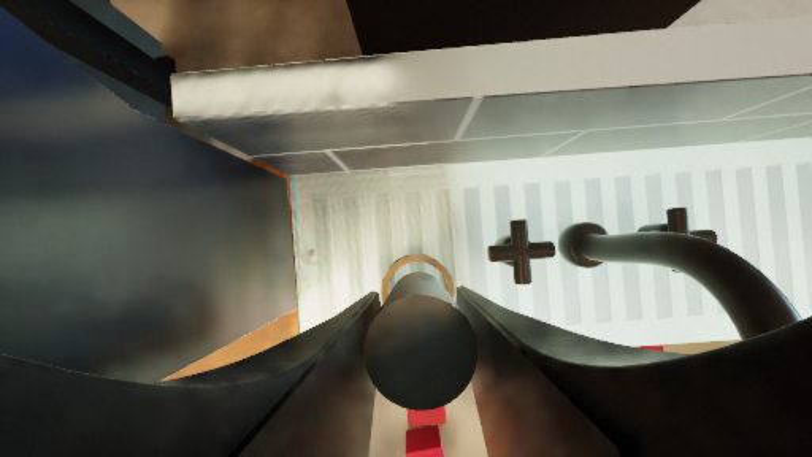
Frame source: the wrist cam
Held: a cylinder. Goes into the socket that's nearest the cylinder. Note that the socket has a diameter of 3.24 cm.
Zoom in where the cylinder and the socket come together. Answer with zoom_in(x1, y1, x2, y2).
zoom_in(320, 200, 520, 400)
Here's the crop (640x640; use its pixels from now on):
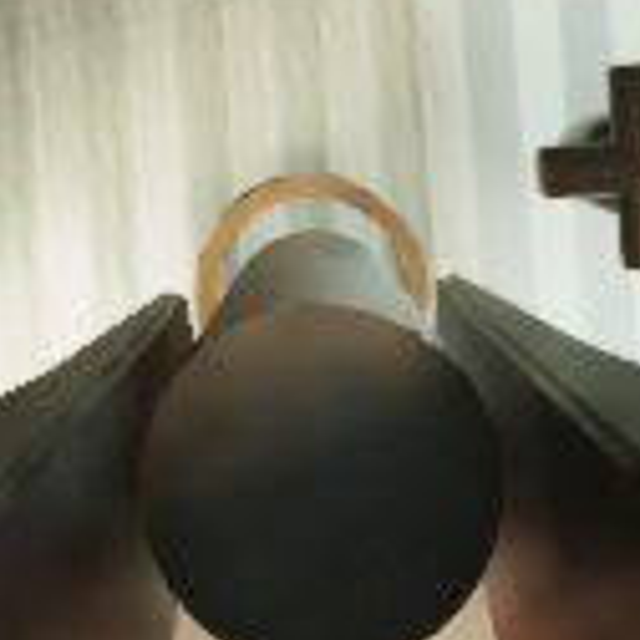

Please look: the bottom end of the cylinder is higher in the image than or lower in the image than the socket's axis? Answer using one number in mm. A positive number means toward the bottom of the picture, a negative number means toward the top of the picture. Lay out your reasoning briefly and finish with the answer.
Leading end at [315, 319], socket at [312, 294]
Gap along the axis ≈ 9.1 mm
Pushed straight in, it lands at [313, 308]
Its miss has a component of 14.6 px toward the bottom of the picture
Scale that way ≈ 5.84 px/mm
Offset = 14.6 / 5.84 = 2.5 mm
Final answer: 2.5

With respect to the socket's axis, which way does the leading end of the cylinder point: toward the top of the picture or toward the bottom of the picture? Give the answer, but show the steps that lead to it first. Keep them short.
Leading end at [315, 319]
50 mm back along its center line: [317, 384]
If it were straight, that would be at [330, 406]
The difference has a component of 21.9 px toward the top of the picture
At about 8.69 px/mm, that's 21.9 / 8.69 = 2.5 mm
Its rear end leans asin(2.5 / 50) = 3° that way, so its leading end points toward the bottom of the picture
Final answer: down

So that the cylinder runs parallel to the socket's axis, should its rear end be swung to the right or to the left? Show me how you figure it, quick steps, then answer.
Leading end at [315, 319]
50 mm back along its center line: [317, 384]
If it were straight, that would be at [330, 406]
The difference has a component of 13.3 px to the left
At about 8.65 px/mm, that's 13.3 / 8.65 = 1.5 mm
Its rear end leans asin(1.5 / 50) = 2° that way, so its leading end points to the right
Final answer: right

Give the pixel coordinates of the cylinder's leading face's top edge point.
[314, 229]

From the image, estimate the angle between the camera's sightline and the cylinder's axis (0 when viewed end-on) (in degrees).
8°

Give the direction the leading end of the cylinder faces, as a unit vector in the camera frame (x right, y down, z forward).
[0.03, 0.07, 1.00]

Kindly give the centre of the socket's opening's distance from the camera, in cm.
18.4 cm

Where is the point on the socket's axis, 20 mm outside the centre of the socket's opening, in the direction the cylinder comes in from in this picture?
[316, 317]

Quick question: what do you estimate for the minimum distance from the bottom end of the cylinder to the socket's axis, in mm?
2.5 mm
